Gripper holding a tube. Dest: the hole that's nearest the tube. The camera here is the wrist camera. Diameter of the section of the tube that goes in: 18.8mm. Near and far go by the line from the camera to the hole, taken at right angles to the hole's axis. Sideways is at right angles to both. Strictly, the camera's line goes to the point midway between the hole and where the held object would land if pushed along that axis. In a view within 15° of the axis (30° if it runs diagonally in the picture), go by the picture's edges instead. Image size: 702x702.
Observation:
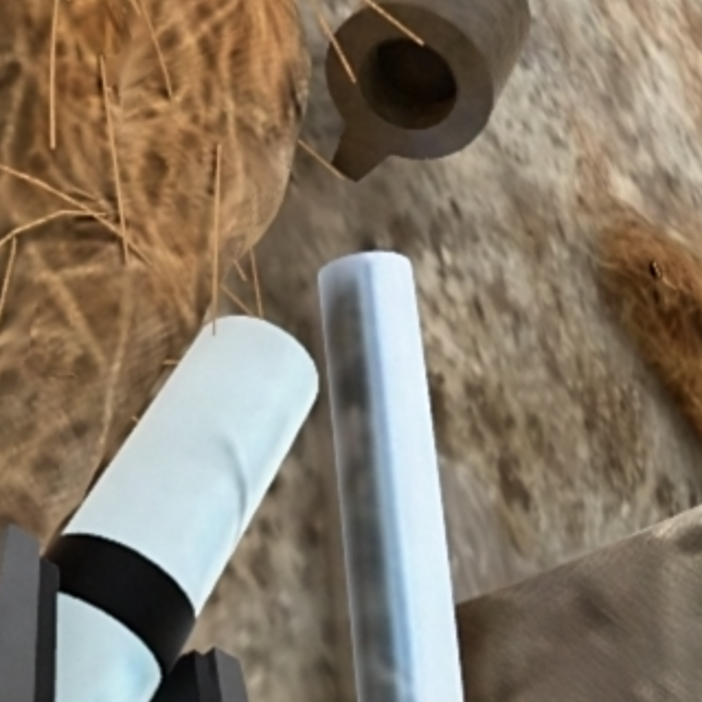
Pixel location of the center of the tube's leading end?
[257, 366]
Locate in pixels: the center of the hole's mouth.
[407, 84]
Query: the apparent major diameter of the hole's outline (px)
104 px
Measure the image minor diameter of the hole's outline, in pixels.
87 px
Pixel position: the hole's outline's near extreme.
[430, 46]
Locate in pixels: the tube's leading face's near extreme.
[283, 328]
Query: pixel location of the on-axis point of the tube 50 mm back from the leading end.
[89, 637]
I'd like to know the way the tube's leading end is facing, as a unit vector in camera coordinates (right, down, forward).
[0.39, -0.51, 0.77]
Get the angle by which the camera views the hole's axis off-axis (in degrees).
32.9°
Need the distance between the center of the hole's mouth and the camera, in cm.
22.8 cm
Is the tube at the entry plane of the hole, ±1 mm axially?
no
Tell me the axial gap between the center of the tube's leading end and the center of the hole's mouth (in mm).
87 mm
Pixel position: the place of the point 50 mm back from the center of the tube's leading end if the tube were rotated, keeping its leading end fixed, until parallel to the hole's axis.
[80, 635]
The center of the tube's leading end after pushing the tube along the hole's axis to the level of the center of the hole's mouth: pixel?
[431, 88]
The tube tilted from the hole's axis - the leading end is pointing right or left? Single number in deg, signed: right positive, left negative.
-1.1
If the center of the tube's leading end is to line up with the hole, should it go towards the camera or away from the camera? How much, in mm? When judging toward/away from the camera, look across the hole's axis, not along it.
away, 2 mm
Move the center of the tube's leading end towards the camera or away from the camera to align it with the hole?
away
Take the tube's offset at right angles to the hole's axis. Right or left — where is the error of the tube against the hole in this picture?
Right
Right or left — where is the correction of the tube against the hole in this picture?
Left
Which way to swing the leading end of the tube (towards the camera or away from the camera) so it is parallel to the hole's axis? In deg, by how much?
towards, 1.0°
